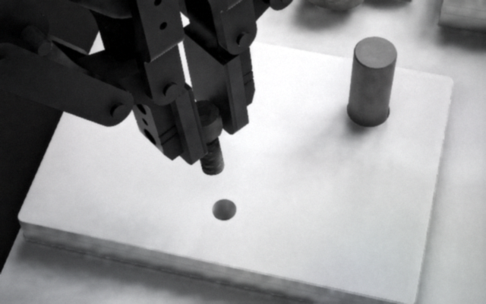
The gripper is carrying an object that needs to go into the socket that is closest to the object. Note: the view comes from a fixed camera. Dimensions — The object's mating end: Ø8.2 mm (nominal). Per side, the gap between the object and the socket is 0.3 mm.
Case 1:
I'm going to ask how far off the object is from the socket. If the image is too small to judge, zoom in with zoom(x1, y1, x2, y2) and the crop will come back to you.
zoom(170, 100, 330, 260)
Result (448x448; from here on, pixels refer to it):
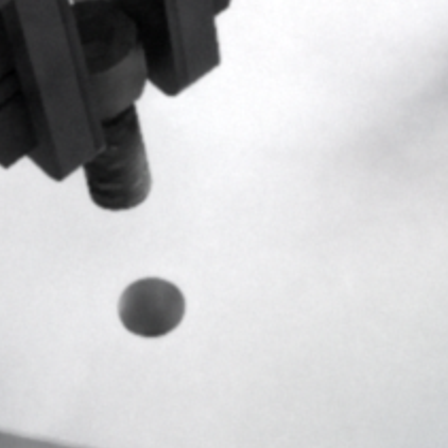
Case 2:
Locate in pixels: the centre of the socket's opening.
[150, 306]
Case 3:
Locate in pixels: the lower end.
[121, 188]
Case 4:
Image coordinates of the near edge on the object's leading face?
[122, 213]
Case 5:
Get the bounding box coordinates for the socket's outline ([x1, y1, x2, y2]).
[117, 277, 184, 336]
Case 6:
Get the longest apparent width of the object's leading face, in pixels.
64 px
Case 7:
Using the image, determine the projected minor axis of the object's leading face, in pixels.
48 px
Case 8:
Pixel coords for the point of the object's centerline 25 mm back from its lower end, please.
[89, 55]
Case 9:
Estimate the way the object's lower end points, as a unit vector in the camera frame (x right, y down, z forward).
[0.13, 0.65, 0.75]
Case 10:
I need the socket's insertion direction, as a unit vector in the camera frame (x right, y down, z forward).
[0.02, 0.56, 0.83]
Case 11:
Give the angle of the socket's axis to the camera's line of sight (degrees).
31 deg
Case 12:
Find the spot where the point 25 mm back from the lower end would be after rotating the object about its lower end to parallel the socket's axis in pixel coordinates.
[111, 74]
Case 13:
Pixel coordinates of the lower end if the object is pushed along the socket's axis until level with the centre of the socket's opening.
[129, 283]
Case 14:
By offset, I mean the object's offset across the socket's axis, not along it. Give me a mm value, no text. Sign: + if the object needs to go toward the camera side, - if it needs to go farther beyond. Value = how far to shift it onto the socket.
4
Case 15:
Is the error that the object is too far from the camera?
Yes
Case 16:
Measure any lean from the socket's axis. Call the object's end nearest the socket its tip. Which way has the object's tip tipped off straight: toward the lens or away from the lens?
Toward the lens, by 8°.
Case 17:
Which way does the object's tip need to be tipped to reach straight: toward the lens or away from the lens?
Away from the lens, by 8°.
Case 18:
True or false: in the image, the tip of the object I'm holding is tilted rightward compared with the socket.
True
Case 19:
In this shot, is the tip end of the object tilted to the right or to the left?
It's tilted to the right.
